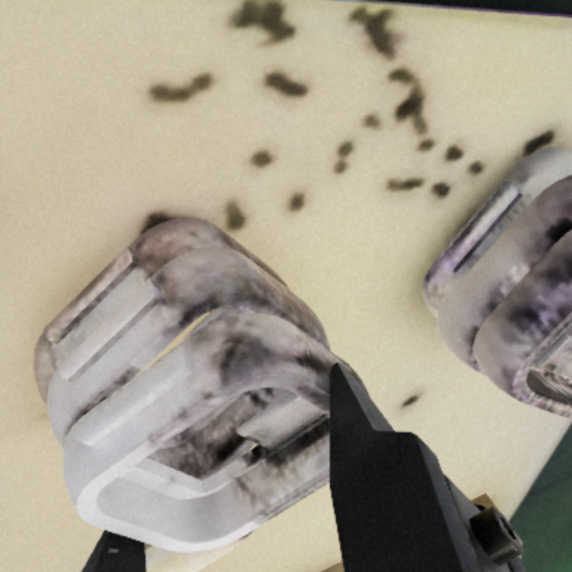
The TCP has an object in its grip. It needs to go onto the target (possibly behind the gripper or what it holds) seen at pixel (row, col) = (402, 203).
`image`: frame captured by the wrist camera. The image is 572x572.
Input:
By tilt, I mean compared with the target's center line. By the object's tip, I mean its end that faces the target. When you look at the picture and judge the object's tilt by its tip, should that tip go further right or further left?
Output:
The tip should go further left.

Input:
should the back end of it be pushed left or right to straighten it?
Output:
right

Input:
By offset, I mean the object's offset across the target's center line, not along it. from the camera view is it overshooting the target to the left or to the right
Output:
to the right

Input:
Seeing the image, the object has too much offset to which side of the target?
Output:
The right

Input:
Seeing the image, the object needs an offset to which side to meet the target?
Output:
The left

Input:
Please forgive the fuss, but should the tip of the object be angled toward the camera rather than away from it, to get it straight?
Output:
No

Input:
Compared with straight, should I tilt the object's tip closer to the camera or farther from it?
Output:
Farther from the camera.
